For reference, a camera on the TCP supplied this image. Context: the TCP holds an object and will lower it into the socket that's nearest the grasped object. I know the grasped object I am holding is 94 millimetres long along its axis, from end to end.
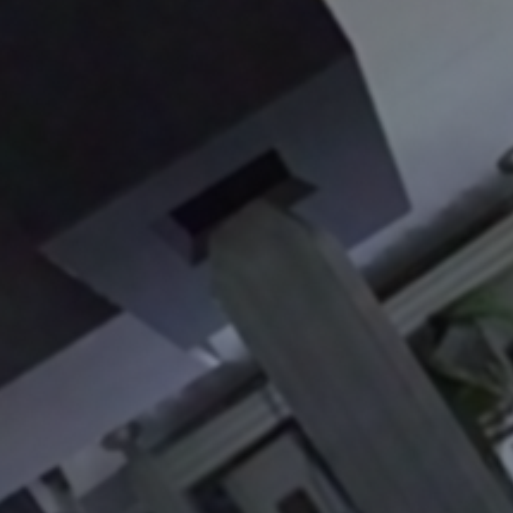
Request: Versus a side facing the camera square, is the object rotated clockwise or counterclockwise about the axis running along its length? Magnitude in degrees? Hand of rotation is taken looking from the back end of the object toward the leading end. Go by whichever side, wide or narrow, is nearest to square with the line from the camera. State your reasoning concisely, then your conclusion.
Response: Across its leading end, its midline runs from (211, 242) to (276, 194)
Square to the camera, that would run from (208, 241) to (279, 196)
So it's rolled about 14° counterclockwise
Final answer: Counterclockwise, 14°

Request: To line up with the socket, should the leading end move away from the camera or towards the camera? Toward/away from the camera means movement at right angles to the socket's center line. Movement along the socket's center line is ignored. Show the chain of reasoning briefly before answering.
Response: Leading end at (243, 218), socket at (238, 205)
Gap along the axis ≈ 4.1 mm
Pushed straight in, it lands at (212, 169)
Its miss has a component of 43.9 px towards the camera
Scale that way ≈ 4.83 px/mm
Offset = 43.9 / 4.83 = 9.1 mm
Final answer: Away

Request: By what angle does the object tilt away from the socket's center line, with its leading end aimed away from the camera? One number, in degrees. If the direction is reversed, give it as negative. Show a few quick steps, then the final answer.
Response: If it were straight, the object would be seen about 72° from end-on
It's seen about 76° from end-on
Its back end leans 76 - 72 = 4° away from the camera, so its leading end points towards the camera
Final answer: -4

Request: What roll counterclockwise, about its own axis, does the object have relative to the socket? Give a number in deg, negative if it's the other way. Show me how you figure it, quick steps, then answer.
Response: Across its leading end, its midline runs from (211, 242) to (276, 194)
Matched to the socket, that would run from (208, 241) to (279, 196)
So it's rolled about 12° counterclockwise
Final answer: +12
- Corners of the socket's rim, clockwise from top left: (154, 223), (286, 141), (313, 189), (195, 262)
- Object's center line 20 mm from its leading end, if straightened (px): (391, 445)
